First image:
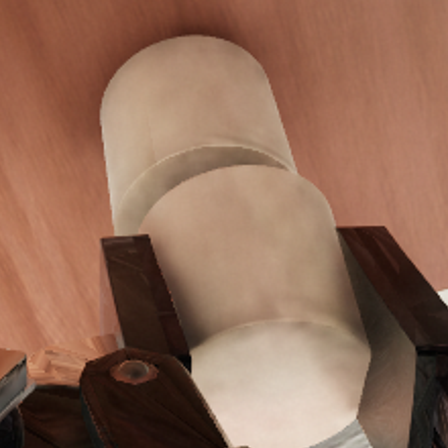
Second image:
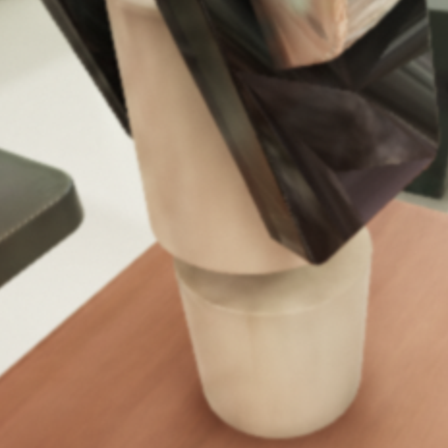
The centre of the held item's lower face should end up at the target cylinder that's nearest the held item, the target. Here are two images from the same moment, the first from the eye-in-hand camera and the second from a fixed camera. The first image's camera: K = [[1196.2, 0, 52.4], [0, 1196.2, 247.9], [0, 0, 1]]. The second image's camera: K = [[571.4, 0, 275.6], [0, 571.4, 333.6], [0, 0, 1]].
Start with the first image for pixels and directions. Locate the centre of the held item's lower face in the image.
(233, 237)
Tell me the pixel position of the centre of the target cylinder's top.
(210, 222)
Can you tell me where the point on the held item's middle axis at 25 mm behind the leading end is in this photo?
(264, 369)
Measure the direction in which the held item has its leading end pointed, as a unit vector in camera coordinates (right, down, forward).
[-0.06, -0.70, 0.71]
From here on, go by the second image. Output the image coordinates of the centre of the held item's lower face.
(253, 212)
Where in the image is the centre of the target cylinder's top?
(271, 243)
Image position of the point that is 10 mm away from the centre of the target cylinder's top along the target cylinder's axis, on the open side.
(265, 183)
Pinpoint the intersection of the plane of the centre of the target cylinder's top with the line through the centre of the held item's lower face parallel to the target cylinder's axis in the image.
(256, 236)
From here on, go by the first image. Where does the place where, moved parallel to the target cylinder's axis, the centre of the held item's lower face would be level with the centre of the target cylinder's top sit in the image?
(228, 218)
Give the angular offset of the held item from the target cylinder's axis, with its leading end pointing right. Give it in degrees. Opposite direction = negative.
+1
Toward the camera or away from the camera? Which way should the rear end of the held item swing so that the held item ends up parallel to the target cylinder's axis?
toward
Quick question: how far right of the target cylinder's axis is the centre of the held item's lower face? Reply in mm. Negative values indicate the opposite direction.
+2.8
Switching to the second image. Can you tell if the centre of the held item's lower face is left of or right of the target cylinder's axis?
left
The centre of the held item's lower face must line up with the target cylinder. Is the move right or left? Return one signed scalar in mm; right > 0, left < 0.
+2.1
